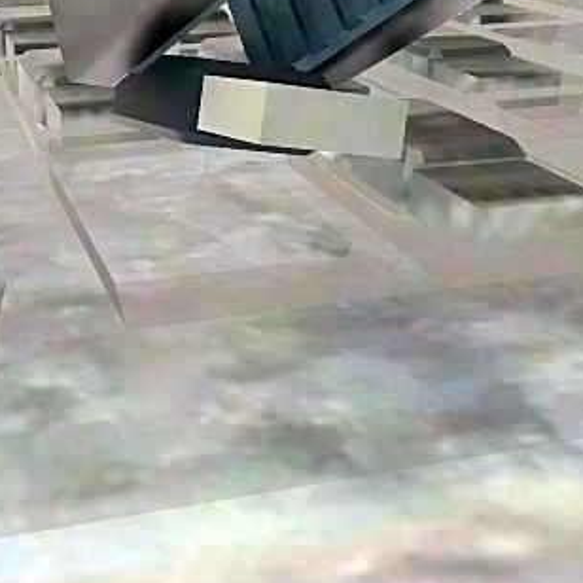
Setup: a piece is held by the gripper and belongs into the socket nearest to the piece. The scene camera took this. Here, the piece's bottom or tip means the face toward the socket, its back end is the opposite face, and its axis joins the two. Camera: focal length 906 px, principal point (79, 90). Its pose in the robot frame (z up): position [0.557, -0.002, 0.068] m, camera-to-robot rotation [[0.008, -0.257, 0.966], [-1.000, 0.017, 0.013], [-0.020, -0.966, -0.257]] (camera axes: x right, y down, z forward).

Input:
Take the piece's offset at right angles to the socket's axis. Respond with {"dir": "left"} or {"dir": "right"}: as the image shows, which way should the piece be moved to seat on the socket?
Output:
{"dir": "left"}
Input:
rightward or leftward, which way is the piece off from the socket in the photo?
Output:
rightward
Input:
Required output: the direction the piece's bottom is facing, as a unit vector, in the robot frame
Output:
[-0.23, 0.14, -0.96]
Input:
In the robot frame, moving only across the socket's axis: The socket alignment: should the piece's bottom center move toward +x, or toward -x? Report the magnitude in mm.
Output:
3 mm +x
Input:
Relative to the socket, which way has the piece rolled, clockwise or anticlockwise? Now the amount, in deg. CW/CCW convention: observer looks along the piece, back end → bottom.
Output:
6° anticlockwise
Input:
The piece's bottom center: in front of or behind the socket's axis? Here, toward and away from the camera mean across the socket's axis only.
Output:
In front
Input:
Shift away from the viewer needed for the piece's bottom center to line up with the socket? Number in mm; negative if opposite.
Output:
2
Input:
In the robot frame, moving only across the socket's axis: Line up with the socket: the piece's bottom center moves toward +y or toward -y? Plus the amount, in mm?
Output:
5 mm +y
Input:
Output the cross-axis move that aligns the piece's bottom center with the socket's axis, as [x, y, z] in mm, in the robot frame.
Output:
[3.0, 5.2, 0.0]
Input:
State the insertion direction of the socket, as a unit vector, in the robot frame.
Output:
[0.00, 0.00, -1.00]
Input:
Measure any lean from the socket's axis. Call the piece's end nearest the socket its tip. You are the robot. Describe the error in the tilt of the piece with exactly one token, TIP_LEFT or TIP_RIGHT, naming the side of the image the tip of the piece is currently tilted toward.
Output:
TIP_LEFT
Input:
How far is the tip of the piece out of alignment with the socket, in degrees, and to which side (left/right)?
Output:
7 degrees, left
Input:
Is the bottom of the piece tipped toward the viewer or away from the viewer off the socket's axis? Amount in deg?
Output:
14° toward
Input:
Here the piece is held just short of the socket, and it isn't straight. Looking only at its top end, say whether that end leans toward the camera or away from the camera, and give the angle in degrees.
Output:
Away from the camera, 14°
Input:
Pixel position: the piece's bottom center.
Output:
(234, 145)
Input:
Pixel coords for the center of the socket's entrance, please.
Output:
(172, 187)
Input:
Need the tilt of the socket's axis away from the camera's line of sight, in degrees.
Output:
69
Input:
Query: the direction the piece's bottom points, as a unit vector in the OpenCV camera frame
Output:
[-0.13, 0.99, 0.03]
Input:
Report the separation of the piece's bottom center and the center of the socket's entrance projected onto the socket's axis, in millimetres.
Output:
5
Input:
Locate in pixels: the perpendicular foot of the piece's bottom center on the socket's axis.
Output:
(172, 136)
